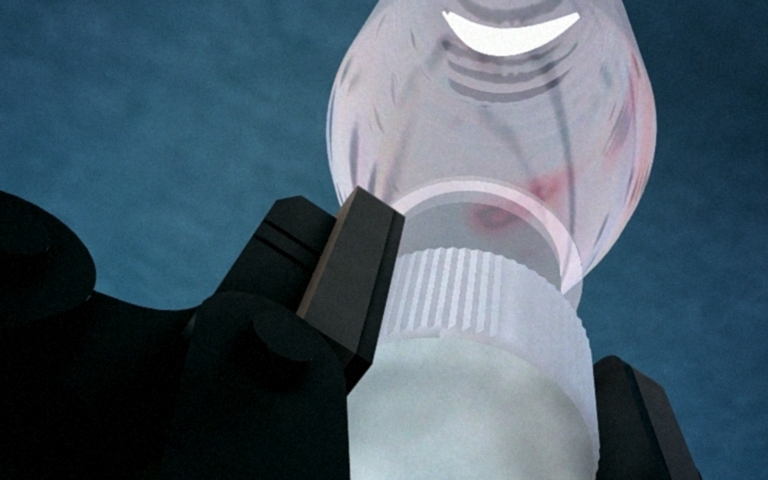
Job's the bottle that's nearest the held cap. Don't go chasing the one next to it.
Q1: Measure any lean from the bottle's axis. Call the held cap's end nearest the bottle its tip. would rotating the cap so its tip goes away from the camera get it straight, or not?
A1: no

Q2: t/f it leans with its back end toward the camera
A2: true
